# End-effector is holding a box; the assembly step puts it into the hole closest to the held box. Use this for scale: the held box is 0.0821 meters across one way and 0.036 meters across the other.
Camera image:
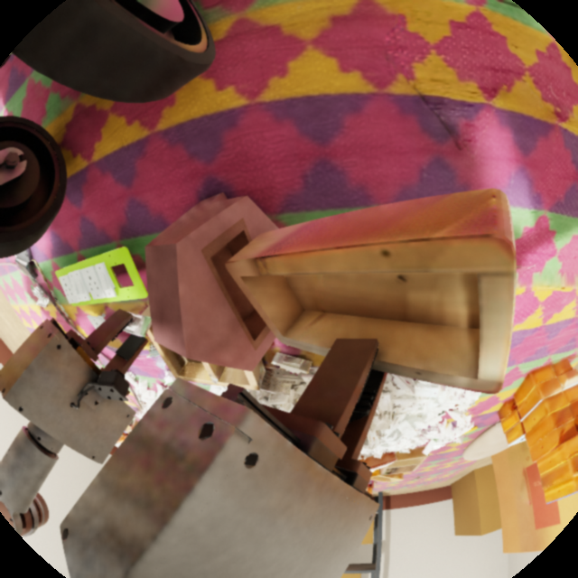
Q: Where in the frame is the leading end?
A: (268, 291)
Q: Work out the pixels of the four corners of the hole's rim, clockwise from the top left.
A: (210, 257), (243, 229), (277, 310), (254, 341)
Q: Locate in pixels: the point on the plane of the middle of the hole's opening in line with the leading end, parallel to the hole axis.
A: (251, 289)
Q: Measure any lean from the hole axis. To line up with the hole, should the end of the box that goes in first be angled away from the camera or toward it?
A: toward
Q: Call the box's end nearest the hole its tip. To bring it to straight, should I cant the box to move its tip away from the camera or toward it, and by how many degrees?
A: Tip toward the camera, 18.1°
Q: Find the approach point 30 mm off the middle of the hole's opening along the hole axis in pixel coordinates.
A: (278, 292)
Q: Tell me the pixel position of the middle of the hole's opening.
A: (248, 288)
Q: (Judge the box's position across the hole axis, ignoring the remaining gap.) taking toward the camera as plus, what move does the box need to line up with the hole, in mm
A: +3.1 mm
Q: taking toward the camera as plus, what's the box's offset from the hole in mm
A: -3.1 mm
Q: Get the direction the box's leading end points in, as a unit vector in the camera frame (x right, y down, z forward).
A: [-0.63, -0.03, 0.77]
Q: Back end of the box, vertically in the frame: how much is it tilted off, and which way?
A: 2.0°, up
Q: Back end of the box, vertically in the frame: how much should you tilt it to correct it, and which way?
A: 2.0°, down
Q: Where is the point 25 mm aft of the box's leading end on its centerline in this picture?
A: (289, 292)
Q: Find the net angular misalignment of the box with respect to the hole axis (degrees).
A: 18.2
